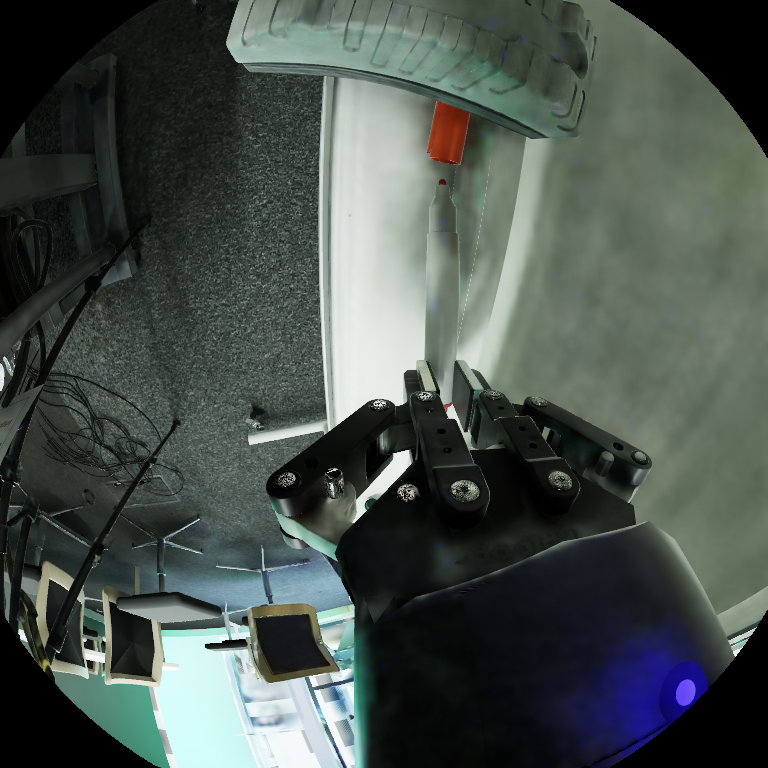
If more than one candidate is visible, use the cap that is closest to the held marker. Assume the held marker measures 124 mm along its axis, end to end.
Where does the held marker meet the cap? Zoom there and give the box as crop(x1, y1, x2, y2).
crop(400, 140, 500, 240)
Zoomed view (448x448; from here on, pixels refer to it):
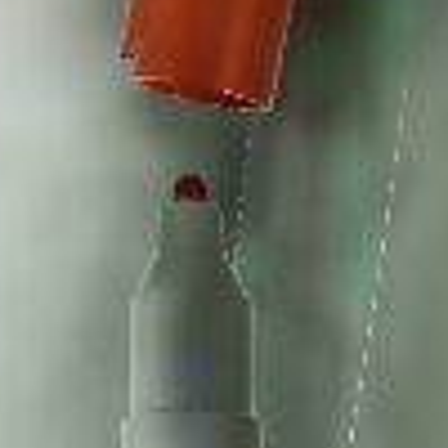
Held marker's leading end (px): (189, 177)
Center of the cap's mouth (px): (201, 94)
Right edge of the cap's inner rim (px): (262, 108)
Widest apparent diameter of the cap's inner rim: 125 px
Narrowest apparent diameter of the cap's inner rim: 15 px
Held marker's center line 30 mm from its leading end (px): (192, 421)
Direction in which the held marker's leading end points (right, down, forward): [0.00, -0.95, -0.31]
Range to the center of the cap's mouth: 16.9 cm
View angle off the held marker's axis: 70°
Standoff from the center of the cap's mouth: 10.3 mm
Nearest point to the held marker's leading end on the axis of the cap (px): (184, 176)
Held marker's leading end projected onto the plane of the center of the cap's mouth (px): (206, 95)
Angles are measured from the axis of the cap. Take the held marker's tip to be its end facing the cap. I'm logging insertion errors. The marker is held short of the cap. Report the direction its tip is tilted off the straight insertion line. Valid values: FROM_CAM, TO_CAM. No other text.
FROM_CAM
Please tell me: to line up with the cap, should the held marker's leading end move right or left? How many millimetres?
Left, 0.6 mm
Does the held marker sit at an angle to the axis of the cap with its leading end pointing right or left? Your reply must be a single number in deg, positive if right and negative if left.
-12
